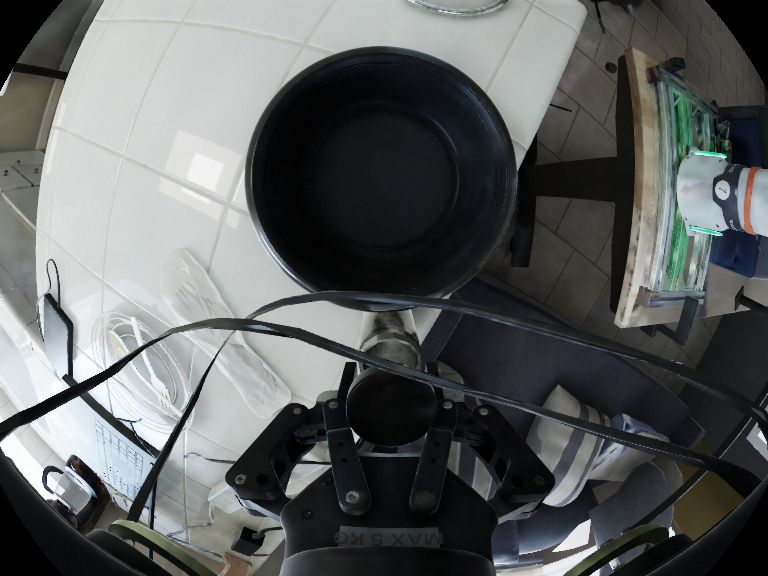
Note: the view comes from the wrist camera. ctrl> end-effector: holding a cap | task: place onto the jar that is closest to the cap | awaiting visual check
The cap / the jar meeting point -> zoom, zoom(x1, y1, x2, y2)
zoom(310, 300, 480, 470)
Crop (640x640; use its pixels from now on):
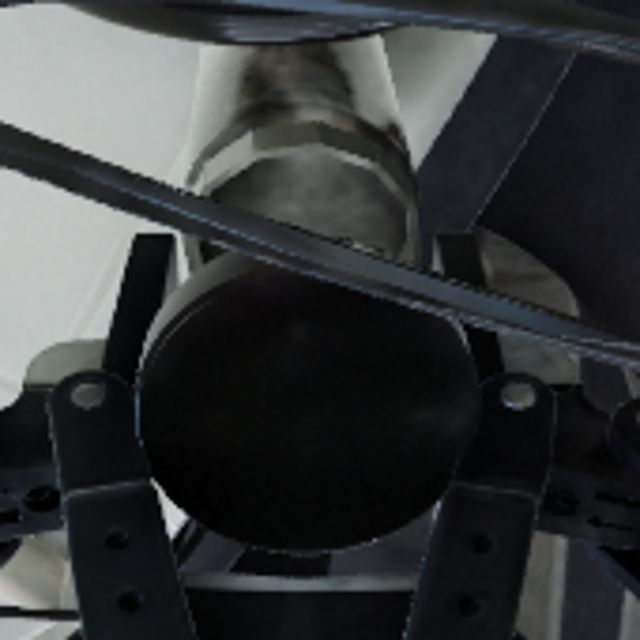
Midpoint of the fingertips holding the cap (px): (305, 273)
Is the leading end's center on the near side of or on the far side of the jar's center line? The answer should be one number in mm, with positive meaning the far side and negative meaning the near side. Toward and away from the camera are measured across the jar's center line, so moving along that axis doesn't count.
+0.1
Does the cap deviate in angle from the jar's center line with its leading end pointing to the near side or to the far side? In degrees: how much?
Far side, 10 degrees
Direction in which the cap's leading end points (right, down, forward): [0.00, -0.14, 0.99]
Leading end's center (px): (305, 382)
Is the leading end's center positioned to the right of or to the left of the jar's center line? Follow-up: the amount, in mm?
Left, 0.4 mm
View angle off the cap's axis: 30 degrees
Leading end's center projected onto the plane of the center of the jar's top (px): (300, 249)
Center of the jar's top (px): (302, 248)
